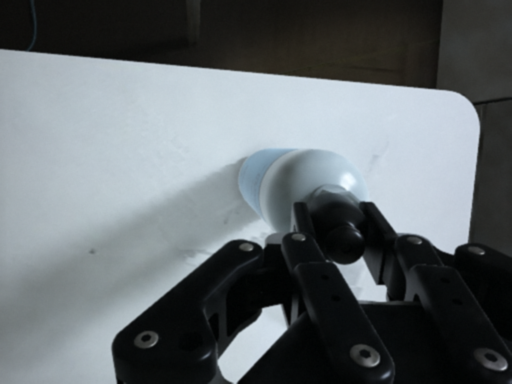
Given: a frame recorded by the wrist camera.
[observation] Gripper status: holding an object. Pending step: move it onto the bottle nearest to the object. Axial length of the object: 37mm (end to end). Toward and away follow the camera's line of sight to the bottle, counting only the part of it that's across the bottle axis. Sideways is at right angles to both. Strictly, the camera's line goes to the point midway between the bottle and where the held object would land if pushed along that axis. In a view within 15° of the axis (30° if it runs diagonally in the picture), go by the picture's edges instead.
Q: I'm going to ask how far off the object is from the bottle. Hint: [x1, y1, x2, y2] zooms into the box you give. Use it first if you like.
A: [270, 120, 440, 290]
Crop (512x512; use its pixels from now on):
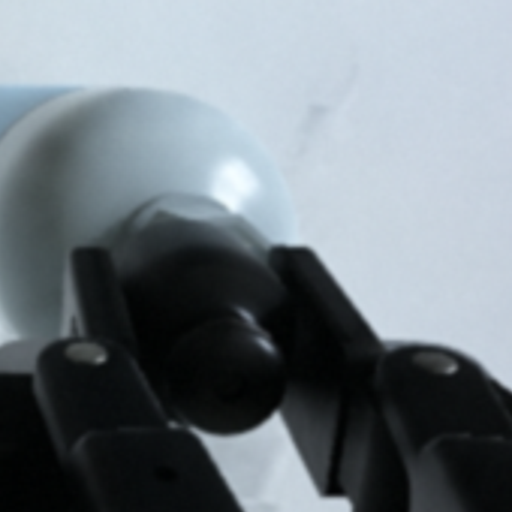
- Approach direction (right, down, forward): [-0.16, -0.12, 0.98]

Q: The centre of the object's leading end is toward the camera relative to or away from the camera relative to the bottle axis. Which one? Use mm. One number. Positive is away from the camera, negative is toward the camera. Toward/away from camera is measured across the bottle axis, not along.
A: -7.8

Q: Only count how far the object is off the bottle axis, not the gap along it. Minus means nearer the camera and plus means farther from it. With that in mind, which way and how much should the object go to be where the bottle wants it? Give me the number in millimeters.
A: +7.8 mm
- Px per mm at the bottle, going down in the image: 5.9
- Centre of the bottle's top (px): (219, 278)

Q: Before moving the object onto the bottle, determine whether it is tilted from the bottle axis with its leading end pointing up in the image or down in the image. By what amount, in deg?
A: Up, 10.2°

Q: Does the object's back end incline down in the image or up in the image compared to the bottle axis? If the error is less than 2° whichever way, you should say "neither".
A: Down
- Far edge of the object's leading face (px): (252, 337)

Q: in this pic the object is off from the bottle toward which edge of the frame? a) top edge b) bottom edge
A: b
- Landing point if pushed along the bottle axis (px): (163, 291)

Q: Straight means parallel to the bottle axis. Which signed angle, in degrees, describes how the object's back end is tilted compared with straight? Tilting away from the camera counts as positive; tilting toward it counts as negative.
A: -6.5°

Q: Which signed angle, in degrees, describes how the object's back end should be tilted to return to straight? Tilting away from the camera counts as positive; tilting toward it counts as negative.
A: +6.5°
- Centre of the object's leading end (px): (179, 300)
